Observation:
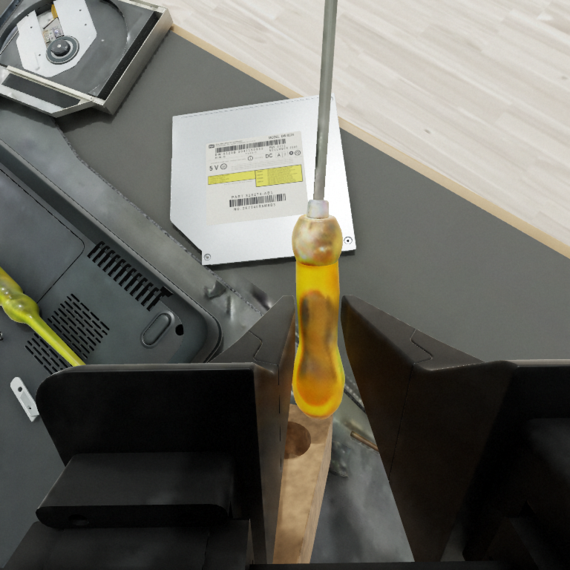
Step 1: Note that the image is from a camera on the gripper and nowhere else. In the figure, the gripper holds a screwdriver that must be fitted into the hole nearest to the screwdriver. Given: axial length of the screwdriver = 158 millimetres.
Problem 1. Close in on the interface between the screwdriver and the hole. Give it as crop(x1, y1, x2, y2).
crop(140, 240, 450, 550)
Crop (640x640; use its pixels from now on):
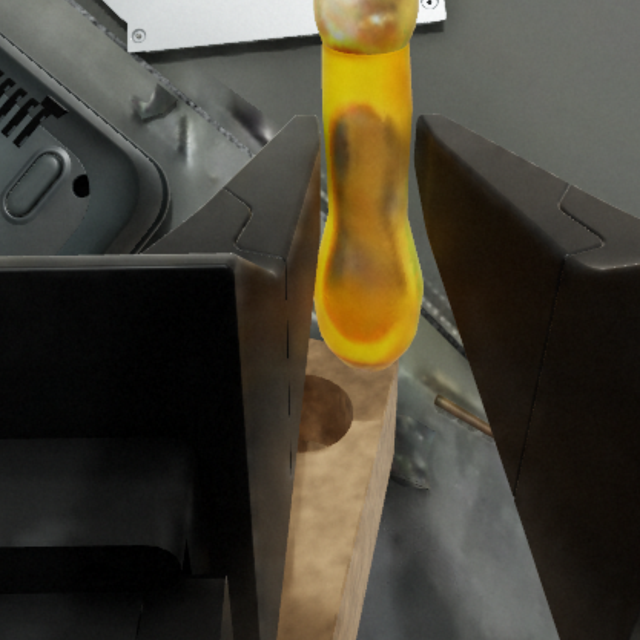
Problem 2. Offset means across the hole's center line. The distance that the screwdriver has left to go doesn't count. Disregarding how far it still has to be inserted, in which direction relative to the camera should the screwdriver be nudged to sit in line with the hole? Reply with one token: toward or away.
away
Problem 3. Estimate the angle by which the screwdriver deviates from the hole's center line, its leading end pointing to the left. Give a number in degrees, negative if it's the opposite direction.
-1.2
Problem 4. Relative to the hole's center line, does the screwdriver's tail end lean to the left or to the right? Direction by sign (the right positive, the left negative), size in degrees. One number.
-1.2
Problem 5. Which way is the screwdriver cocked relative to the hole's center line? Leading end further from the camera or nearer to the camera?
further
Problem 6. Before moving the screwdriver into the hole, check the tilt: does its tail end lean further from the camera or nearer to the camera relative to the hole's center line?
nearer
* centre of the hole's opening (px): (301, 409)
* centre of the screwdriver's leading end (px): (366, 350)
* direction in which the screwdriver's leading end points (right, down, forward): [0.03, 0.93, 0.38]
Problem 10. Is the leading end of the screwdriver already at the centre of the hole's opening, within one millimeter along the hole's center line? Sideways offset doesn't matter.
no
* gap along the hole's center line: 20 mm
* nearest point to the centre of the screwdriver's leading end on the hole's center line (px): (301, 333)
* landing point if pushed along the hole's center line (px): (363, 428)
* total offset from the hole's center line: 14 mm
